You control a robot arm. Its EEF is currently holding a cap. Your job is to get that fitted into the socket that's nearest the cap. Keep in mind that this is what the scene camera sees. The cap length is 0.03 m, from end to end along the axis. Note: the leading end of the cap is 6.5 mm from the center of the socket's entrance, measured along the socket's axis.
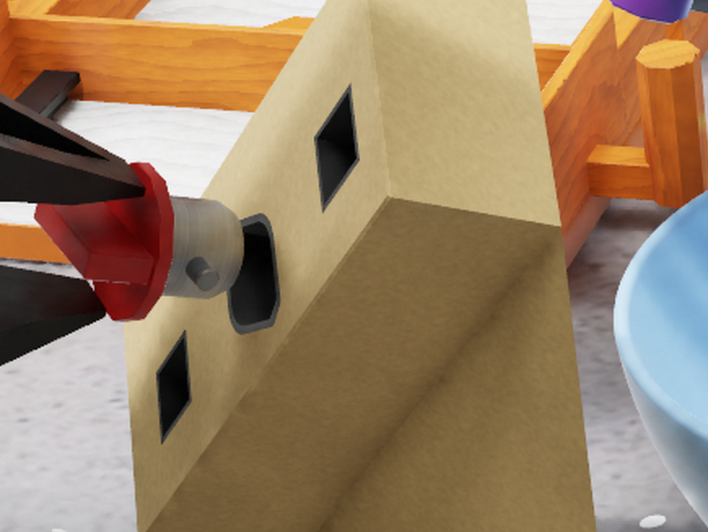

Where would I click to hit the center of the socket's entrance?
[250, 273]

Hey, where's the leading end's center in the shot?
[225, 250]

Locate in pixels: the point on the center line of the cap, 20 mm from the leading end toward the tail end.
[118, 241]

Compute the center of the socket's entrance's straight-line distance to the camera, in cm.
54.8 cm

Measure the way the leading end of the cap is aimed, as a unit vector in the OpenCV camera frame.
[0.85, 0.06, 0.52]

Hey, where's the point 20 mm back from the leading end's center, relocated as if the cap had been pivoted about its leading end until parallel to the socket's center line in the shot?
[112, 232]

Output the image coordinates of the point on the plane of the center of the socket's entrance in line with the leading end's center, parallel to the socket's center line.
[260, 256]

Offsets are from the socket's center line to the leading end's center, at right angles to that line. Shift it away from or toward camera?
Away

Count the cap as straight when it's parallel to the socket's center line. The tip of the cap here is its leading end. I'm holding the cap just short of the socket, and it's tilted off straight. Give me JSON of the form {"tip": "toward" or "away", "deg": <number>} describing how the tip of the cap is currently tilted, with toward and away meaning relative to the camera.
{"tip": "away", "deg": 8.0}

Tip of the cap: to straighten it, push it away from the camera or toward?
Toward

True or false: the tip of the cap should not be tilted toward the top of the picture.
True

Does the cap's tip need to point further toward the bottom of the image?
Yes

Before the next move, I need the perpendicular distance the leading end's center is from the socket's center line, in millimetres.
4.7 mm
